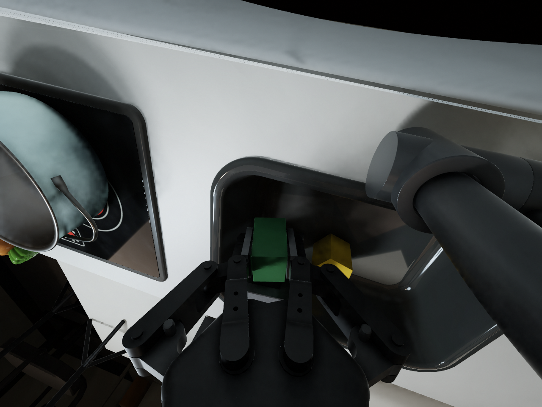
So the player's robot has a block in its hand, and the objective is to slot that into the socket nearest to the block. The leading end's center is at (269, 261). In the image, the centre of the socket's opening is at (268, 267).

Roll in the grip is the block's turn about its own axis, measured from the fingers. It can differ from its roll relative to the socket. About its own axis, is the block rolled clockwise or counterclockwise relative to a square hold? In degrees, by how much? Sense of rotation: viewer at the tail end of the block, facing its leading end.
counterclockwise, 1 deg
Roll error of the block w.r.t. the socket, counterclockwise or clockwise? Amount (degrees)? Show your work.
Across its leading end, its midline runs from (254, 261) to (283, 261)
Matched to the socket, that would run from (255, 258) to (283, 264)
So it's rolled about 13° counterclockwise
=> counterclockwise, 13 deg
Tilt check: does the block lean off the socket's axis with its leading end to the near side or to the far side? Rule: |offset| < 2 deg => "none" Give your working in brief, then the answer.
If it were straight, the block would be seen about 44° from end-on
It's seen about 32° from end-on
Its tail end leans 44 - 32 = 12° to the near side, so its leading end points to the far side
=> far side
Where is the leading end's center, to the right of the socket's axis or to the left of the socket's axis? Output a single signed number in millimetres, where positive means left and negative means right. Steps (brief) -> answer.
Leading end at (269, 261), socket at (268, 267)
Gap along the axis ≈ 10.0 mm
Pushed straight in, it lands at (269, 269)
Its miss has a component of 0.2 px right
Scale that way ≈ 1.08 px/mm
Offset = 0.2 / 1.08 = 0.2 mm
=> -0.2
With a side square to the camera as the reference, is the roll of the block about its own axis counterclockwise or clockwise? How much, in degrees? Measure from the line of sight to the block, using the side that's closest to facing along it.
0 deg
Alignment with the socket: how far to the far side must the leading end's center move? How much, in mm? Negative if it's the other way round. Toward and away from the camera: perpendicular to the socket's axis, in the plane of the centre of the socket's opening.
1.9
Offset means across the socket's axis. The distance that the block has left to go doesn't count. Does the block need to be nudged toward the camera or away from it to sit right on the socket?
Away from it
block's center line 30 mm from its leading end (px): (269, 240)
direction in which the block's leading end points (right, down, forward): [-0.02, 0.74, 0.67]
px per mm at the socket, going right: 1.1
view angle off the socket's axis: 42 deg
